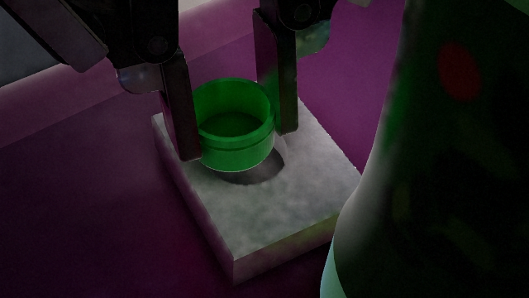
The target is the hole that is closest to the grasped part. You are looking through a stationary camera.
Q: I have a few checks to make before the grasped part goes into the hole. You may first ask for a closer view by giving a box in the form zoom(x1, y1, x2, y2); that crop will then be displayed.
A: zoom(150, 60, 360, 270)
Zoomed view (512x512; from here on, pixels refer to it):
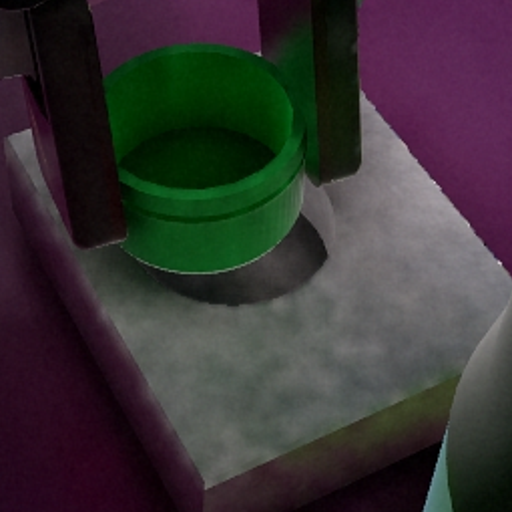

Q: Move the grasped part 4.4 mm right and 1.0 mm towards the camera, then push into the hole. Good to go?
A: Not yet. Swing the grasped part's back end 3.1 deg right, pivoting on its lower end. Then make that move, and slide it straight in.

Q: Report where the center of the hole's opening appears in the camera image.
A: (230, 220)

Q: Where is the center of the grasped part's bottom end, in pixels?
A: (200, 200)

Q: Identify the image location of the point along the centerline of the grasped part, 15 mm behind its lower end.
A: (196, 125)

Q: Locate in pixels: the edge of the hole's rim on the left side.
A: (124, 216)

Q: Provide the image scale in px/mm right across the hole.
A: 7.0

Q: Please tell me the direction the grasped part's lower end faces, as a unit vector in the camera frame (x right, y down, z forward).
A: [0.00, 0.66, 0.75]

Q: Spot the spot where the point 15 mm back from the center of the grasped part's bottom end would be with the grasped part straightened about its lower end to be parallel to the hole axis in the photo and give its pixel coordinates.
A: (202, 126)

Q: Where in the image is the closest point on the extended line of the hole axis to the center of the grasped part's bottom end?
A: (231, 207)

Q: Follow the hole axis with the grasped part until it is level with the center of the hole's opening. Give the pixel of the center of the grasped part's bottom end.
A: (199, 214)
